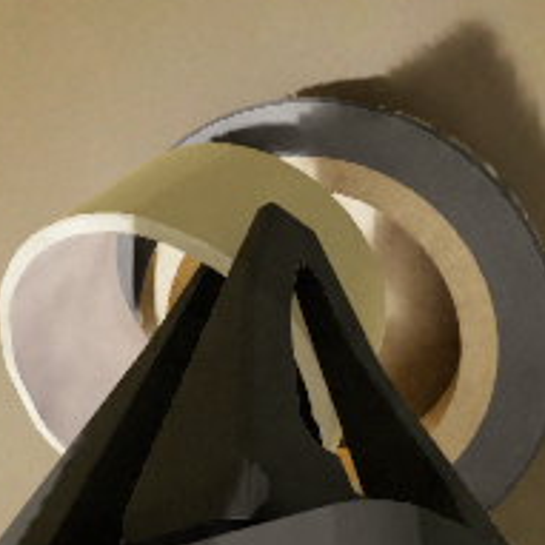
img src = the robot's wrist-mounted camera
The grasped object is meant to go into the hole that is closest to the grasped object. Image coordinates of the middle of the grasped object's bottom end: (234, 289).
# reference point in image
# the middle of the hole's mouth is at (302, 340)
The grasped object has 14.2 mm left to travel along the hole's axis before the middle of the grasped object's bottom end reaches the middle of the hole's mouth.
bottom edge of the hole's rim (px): (300, 481)
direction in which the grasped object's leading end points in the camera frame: [0.41, -0.43, 0.80]
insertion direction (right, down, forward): [0.34, -0.16, 0.93]
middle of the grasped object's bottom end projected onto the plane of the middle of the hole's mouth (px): (251, 279)

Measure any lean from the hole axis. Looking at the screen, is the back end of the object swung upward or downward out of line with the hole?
downward

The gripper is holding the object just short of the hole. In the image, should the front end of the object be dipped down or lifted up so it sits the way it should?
down

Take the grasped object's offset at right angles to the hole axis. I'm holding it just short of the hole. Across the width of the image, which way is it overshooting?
To the left.

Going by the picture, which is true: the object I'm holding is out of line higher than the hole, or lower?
higher

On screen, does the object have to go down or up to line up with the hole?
Down

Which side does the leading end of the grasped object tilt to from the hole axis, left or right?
right

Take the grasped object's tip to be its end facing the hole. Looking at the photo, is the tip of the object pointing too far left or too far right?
It's pointing too far right.
